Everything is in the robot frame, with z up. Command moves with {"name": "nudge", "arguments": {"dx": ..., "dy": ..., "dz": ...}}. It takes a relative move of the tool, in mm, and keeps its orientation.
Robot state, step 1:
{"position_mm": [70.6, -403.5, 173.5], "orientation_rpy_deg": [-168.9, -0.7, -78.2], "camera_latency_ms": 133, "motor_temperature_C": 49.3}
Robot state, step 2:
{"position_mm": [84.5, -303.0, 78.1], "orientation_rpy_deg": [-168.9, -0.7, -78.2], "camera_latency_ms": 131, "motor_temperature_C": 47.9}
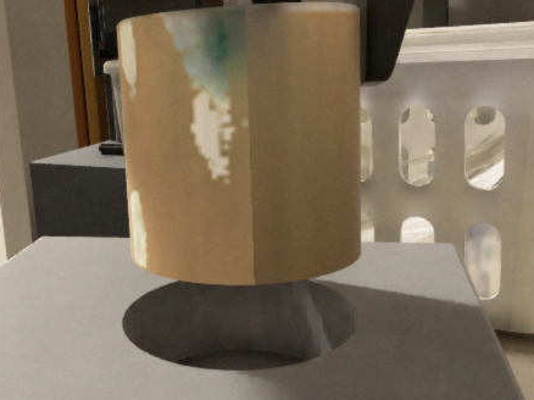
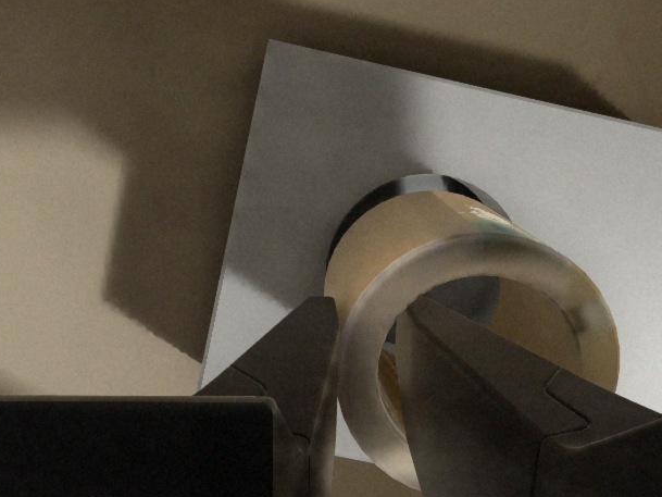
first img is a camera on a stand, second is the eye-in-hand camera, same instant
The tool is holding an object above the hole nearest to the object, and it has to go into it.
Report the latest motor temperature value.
47.9 C
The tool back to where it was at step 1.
{"name": "nudge", "arguments": {"dx": -13.9, "dy": -100.5, "dz": 95.4}}
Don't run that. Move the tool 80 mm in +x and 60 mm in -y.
{"name": "nudge", "arguments": {"dx": 80.0, "dy": -60.0, "dz": 0.0}}
